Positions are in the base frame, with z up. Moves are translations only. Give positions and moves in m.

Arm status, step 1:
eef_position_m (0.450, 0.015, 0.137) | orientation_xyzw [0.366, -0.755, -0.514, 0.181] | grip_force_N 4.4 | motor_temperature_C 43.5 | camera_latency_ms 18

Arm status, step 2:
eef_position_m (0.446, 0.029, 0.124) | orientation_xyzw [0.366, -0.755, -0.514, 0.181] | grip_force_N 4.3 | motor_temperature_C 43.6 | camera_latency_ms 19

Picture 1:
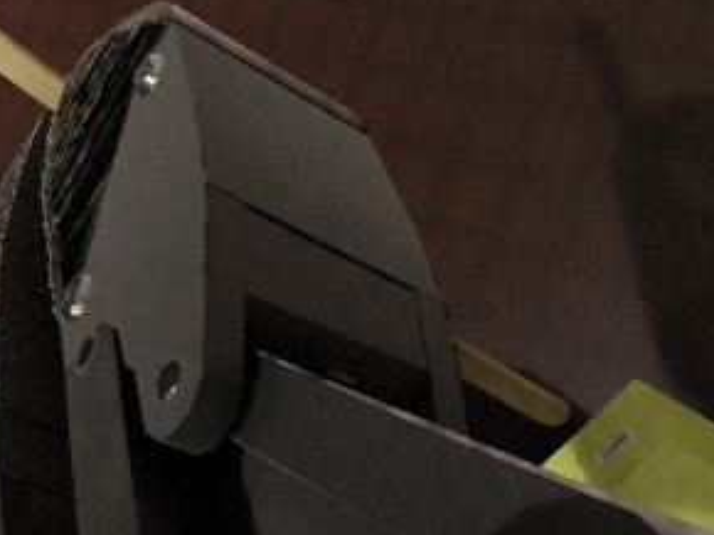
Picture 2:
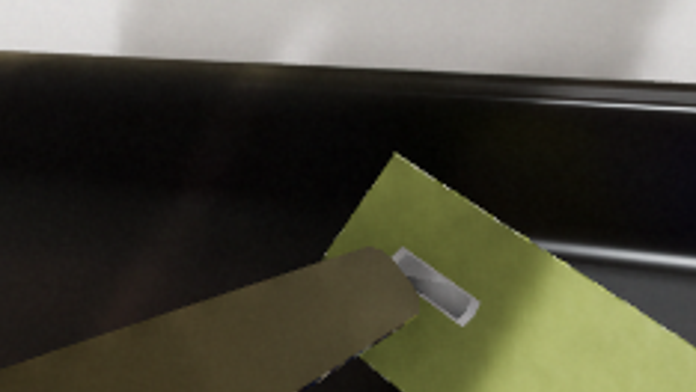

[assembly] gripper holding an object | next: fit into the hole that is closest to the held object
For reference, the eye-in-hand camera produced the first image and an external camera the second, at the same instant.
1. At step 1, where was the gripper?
(0.450, 0.015, 0.137)
